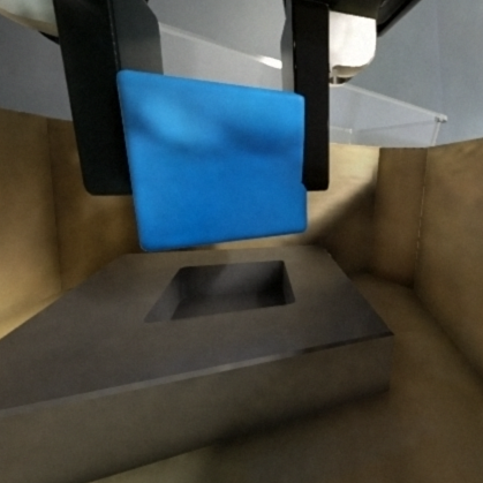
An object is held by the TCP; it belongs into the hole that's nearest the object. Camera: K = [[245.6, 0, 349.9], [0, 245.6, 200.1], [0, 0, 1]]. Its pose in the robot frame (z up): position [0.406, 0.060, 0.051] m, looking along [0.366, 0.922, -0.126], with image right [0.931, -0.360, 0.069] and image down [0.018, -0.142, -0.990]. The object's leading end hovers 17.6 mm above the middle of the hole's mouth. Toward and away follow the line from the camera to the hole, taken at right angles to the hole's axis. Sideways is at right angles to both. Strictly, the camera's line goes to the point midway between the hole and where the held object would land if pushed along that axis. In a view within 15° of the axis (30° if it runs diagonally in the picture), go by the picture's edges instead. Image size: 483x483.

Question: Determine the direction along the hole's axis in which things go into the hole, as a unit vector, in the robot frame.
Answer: [0.00, 0.00, -1.00]
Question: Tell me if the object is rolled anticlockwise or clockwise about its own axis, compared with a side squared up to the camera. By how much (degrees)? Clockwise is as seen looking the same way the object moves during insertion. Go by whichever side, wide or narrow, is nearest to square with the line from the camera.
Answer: anticlockwise, 1°
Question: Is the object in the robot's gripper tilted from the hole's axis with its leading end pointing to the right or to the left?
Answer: right
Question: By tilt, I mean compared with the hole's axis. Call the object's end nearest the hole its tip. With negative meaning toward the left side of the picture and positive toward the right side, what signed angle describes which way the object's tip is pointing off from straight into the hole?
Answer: +4°
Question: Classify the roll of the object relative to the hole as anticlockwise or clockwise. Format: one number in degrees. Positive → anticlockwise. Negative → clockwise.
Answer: 6
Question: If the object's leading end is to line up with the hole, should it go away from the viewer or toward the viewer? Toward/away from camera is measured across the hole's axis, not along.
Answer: away
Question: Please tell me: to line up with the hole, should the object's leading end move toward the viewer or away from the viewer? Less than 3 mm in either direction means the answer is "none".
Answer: away
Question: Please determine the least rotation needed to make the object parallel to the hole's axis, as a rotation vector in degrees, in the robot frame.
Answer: [-3, 4, 0]
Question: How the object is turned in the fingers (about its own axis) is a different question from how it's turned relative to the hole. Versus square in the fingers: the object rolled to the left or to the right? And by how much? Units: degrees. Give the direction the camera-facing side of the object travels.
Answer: right, 6°
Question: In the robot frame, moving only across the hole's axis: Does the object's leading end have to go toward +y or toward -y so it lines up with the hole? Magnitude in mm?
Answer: +y, 5 mm
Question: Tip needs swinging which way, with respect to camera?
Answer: Toward the camera.
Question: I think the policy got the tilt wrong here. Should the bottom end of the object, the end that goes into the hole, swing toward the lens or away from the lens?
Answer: toward
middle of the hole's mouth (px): (232, 283)
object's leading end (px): (233, 224)
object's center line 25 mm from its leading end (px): (226, 116)
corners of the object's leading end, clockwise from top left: (170, 216), (282, 207), (309, 234), (138, 255)
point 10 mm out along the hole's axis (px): (232, 247)
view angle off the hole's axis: 65°
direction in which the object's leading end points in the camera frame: [-0.03, 0.98, 0.19]
